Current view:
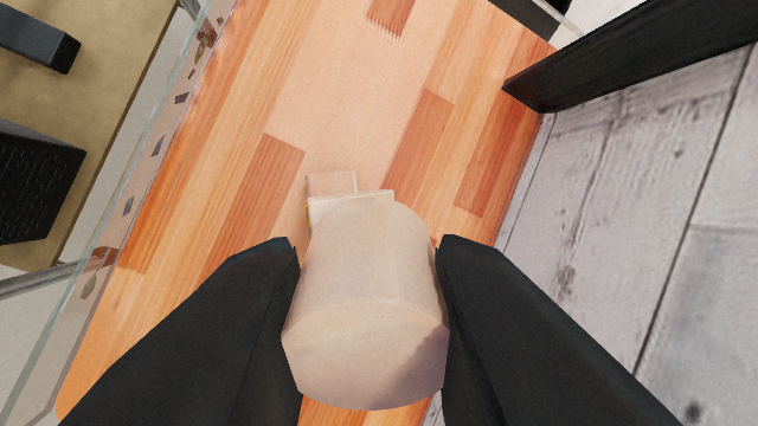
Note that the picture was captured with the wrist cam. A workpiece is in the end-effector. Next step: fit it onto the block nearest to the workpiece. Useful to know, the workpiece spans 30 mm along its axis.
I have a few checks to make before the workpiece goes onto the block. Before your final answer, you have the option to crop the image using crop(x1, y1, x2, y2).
crop(200, 126, 500, 426)
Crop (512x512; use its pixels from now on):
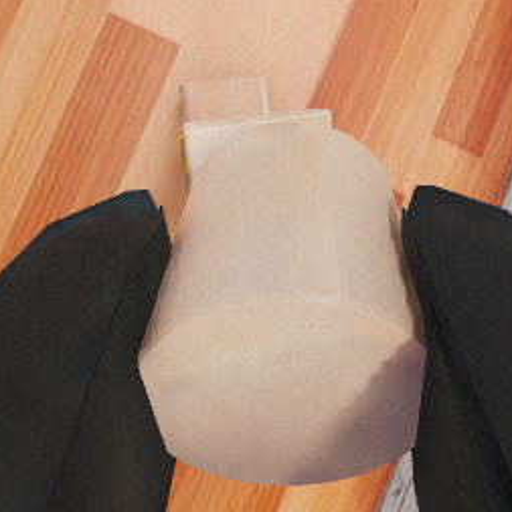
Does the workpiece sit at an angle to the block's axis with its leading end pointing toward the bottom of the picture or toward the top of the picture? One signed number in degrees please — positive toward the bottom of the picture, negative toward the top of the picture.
-28
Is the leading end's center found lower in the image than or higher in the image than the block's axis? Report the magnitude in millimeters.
Higher, 0.5 mm
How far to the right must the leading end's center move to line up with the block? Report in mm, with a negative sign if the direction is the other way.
+0.3
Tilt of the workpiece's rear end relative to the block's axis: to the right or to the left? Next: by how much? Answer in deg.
Left, 11°
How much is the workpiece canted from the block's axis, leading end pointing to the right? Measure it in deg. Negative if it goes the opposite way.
+11
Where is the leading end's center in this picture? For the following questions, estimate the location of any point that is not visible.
(292, 208)
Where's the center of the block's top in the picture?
(266, 188)
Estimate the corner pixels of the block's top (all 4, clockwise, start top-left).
(180, 122), (332, 107), (345, 249), (198, 273)
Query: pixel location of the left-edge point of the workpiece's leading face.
(190, 200)
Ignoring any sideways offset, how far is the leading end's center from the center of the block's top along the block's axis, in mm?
Can't tell exactly from nearly end-on: roughly 23 to 34 mm. A look from the side would settle it.
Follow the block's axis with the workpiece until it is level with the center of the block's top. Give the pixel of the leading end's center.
(265, 186)
